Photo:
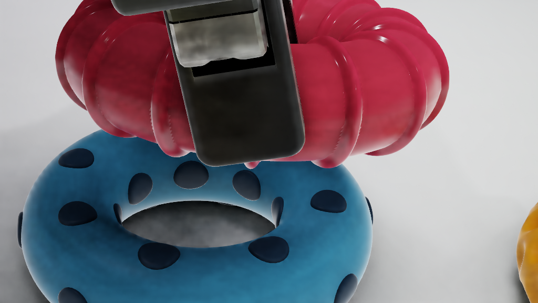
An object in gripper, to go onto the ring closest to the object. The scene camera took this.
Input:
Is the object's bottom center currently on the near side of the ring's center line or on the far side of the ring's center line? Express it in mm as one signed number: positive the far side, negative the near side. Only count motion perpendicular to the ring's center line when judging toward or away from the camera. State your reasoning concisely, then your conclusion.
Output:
Bottom at [248, 117], ring at [199, 176]
Gap along the axis ≈ 22.6 mm
Pushed straight on, it lands at [244, 191]
Its miss has a component of 13.9 px to the near side
Scale that way ≈ 1.99 px/mm
Offset = 13.9 / 1.99 = 7.0 mm
=> -7.0

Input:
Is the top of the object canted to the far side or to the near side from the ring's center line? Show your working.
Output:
Bottom at [248, 117]
10 mm back along its center line: [251, 79]
If it were straight, that would be at [250, 82]
The difference has a component of 3.4 px to the far side
At about 1.79 px/mm, that's 3.4 / 1.79 = 1.9 mm
Its top leans asin(1.9 / 10) = 11° that way, so its bottom points to the near side
=> Far side

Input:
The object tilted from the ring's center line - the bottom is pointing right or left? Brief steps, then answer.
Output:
Bottom at [248, 117]
10 mm back along its center line: [251, 79]
If it were straight, that would be at [250, 82]
The difference has a component of 1.5 px right
At about 3.98 px/mm, that's 1.5 / 3.98 = 0.4 mm
Its top leans asin(0.4 / 10) = 2° that way, so its bottom points left
=> Left

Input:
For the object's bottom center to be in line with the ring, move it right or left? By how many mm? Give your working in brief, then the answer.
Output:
Bottom at [248, 117], ring at [199, 176]
Gap along the axis ≈ 22.6 mm
Pushed straight on, it lands at [244, 191]
Its miss has a component of 46.4 px right
Scale that way ≈ 3.71 px/mm
Offset = 46.4 / 3.71 = 12.5 mm
=> Left, 12.5 mm

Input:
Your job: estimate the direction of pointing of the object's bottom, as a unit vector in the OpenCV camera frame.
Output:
[-0.09, 0.94, 0.33]

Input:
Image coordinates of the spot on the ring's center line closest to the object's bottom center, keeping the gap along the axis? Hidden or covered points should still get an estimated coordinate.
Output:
[200, 102]
